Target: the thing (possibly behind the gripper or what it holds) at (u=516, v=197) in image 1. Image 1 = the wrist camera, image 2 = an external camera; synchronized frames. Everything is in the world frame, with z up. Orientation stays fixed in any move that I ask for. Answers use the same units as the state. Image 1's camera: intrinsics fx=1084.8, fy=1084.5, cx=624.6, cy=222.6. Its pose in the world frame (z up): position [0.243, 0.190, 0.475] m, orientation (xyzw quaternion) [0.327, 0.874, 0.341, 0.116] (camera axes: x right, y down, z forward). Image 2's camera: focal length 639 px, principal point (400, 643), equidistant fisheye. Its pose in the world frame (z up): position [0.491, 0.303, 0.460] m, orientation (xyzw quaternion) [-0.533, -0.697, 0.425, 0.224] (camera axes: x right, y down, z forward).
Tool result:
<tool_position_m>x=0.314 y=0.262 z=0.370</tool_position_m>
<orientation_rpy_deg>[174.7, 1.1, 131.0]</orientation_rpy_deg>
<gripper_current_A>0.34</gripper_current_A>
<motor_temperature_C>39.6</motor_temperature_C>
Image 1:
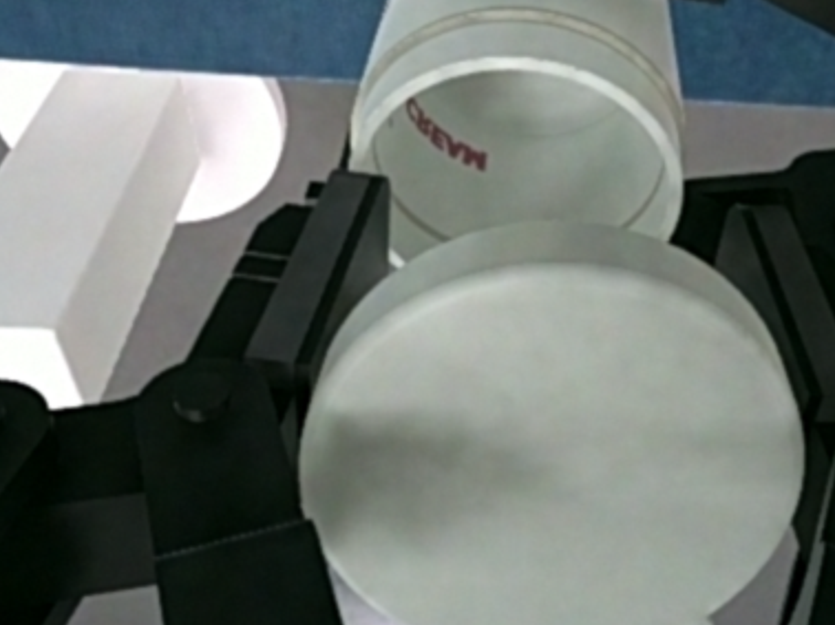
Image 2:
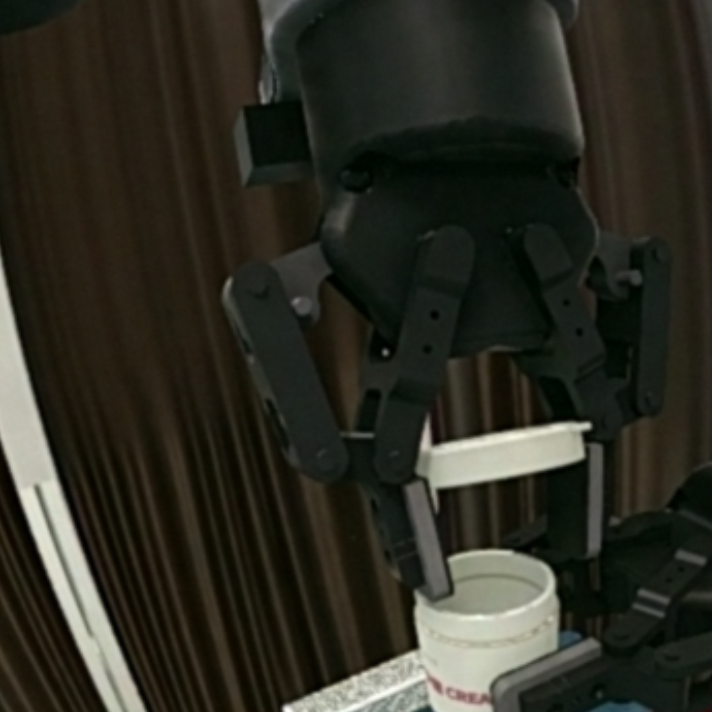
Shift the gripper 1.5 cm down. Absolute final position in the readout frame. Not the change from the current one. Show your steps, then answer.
Now at x=0.314 y=0.262 z=0.370
Move by x=0.000 y=0.000 z=-0.015
x: 0.314 + 0.000 = 0.314
y: 0.262 + 0.000 = 0.262
z: 0.370 - 0.015 = 0.355
=> x=0.314 y=0.262 z=0.355
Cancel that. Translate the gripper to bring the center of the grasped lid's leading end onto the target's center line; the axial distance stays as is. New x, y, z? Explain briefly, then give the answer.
Now at x=0.314 y=0.262 z=0.370
Move by x=0.003 y=-0.006 z=0.000
x: 0.314 + 0.003 = 0.317
y: 0.262 - 0.006 = 0.256
z: 0.370 + 0.000 = 0.370
=> x=0.317 y=0.256 z=0.370
